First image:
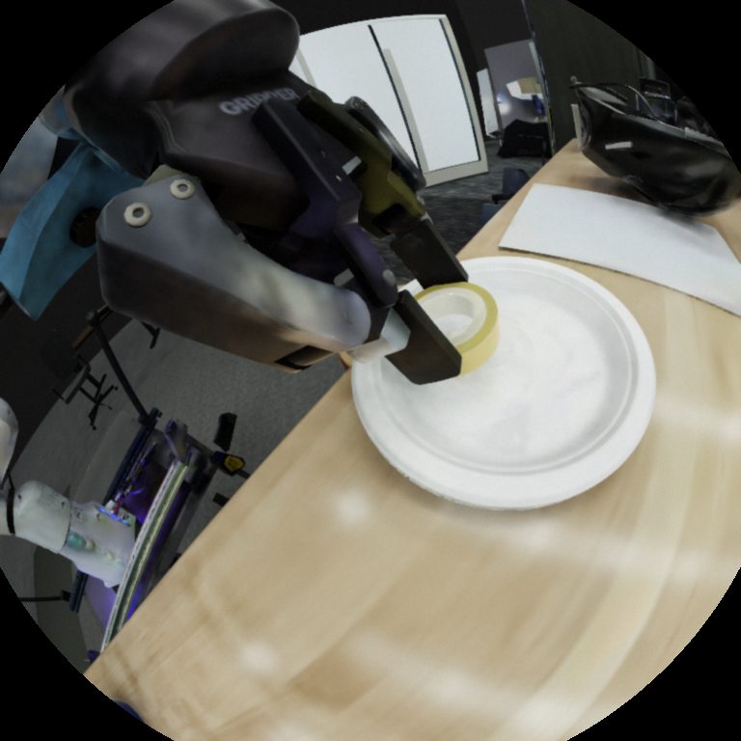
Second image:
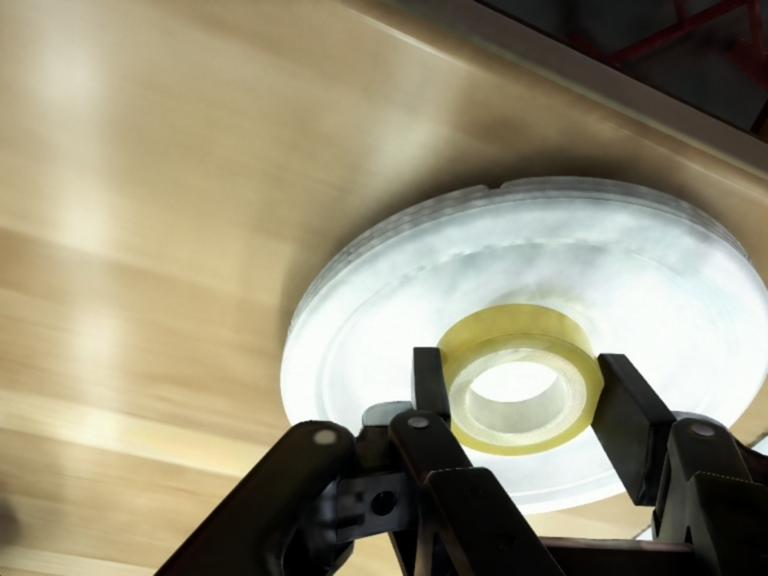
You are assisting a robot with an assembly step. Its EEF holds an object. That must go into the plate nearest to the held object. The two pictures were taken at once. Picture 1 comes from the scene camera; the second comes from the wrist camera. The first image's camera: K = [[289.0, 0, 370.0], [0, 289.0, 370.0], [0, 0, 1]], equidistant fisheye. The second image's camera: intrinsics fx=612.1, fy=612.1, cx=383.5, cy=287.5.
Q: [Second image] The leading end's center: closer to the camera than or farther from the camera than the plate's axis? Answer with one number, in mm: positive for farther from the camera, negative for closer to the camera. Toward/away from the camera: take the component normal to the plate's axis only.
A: -27.0
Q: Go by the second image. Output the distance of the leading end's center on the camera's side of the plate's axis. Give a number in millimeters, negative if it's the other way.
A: +27.0
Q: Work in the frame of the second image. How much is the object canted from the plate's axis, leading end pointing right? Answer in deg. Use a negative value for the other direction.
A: +1
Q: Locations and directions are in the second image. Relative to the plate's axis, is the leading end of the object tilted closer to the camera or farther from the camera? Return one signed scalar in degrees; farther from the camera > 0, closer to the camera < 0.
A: +8
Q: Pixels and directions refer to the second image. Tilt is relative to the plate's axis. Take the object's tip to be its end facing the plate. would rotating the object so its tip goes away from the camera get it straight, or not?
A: no
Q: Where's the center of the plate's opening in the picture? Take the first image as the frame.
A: (507, 337)
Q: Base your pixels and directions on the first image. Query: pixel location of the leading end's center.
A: (450, 335)
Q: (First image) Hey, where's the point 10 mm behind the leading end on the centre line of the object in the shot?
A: (444, 320)
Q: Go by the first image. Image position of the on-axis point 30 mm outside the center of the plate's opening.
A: (507, 284)
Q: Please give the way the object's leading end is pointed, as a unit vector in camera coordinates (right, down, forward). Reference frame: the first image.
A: [0.43, 0.58, 0.70]
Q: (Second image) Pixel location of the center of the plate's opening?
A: (518, 400)
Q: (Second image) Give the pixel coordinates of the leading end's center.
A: (511, 367)
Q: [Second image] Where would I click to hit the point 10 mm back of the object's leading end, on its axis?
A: (515, 392)
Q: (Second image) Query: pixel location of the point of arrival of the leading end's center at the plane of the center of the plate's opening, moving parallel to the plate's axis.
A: (506, 346)
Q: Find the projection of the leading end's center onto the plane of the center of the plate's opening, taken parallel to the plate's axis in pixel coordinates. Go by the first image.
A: (452, 348)
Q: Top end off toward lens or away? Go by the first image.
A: toward
